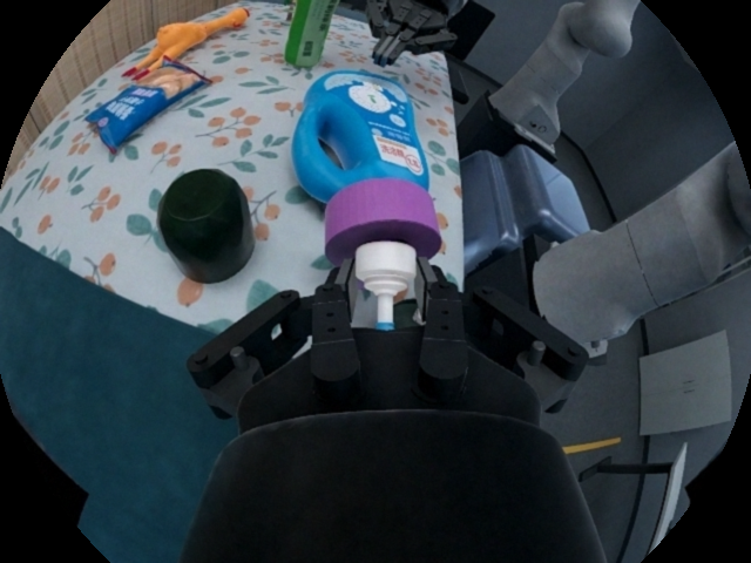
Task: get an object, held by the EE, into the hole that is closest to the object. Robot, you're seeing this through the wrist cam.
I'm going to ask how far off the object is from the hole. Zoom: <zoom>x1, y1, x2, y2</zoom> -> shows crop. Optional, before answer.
<zoom>300, 180, 490, 370</zoom>
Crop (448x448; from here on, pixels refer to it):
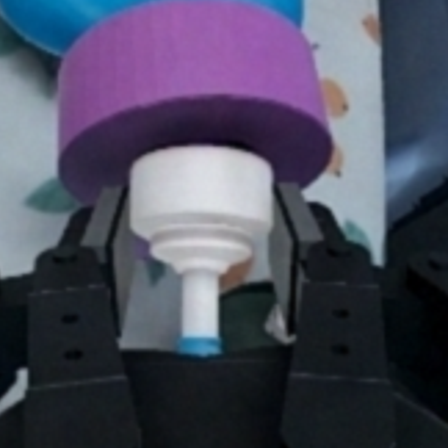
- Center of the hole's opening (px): [196, 172]
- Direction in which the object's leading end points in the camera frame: [0.02, -0.97, 0.23]
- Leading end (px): [201, 171]
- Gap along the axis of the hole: 4.3 mm
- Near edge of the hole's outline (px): [192, 138]
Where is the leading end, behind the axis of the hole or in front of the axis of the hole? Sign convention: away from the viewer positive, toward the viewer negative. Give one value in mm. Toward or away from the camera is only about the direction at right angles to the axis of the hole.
-9.3
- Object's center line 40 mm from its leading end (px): [200, 331]
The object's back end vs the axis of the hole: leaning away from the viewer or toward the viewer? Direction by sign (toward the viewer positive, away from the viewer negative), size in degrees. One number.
-6
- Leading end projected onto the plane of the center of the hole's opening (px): [199, 155]
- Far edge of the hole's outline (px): [199, 200]
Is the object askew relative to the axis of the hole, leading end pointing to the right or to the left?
Right
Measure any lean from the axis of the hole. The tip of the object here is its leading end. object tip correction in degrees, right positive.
-6
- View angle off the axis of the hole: 64°
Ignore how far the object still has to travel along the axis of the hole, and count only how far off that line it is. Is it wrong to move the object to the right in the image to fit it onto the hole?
Yes
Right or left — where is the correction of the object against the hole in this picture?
Left
